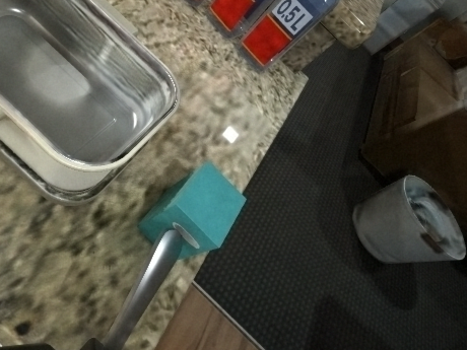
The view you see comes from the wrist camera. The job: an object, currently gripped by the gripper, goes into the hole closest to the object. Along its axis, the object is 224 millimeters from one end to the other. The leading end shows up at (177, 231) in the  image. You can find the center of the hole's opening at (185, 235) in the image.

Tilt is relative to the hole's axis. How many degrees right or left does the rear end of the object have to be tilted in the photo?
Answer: 4° left.
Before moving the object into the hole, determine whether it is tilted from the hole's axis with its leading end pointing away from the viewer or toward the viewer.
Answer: Away
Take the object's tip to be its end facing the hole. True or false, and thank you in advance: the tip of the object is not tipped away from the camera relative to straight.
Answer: False
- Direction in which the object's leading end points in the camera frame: [0.40, -0.41, 0.82]
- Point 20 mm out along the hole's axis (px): (170, 258)
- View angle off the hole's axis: 62°
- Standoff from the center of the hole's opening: 1.2 mm
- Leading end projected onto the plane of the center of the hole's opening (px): (178, 229)
